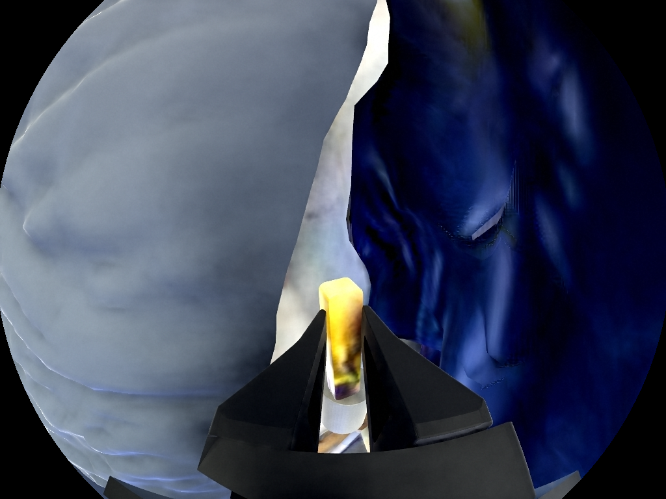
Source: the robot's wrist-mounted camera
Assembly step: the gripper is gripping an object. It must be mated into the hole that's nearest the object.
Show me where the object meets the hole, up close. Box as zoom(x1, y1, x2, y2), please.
zoom(270, 300, 420, 450)
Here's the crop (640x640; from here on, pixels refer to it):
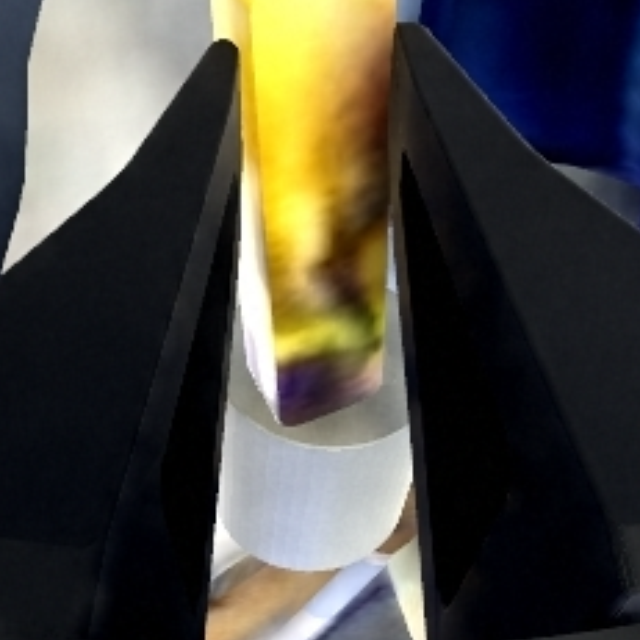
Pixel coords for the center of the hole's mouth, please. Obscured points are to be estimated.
[330, 354]
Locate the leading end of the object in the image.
[314, 385]
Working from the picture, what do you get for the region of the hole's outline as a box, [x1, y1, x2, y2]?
[265, 313, 397, 398]
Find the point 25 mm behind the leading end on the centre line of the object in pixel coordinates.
[311, 291]
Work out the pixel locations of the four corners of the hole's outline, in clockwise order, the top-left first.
[265, 326], [375, 313], [397, 382], [281, 398]
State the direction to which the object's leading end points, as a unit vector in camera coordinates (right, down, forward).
[0.05, 0.93, 0.36]
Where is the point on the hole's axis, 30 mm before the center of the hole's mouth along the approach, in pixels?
[346, 241]
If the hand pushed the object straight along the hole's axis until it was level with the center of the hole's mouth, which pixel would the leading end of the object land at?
[311, 401]
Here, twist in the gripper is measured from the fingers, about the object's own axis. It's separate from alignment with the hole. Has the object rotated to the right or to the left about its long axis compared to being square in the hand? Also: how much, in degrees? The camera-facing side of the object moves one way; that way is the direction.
24° right
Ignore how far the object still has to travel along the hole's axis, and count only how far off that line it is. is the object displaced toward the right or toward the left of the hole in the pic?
toward the left
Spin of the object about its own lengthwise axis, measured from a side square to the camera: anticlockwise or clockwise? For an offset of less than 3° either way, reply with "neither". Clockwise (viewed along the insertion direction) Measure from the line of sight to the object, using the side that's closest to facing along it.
anticlockwise
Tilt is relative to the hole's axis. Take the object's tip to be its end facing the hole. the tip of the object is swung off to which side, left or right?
right
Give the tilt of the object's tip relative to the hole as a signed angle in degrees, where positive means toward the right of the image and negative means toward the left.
+5°
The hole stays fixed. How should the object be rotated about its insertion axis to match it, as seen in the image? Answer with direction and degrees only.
clockwise 13 degrees
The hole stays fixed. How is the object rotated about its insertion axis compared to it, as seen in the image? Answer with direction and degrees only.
counterclockwise 13 degrees
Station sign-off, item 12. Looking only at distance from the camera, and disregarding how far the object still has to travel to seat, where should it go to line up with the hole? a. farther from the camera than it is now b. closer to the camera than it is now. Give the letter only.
a
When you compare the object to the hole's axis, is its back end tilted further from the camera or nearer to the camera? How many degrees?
1° nearer
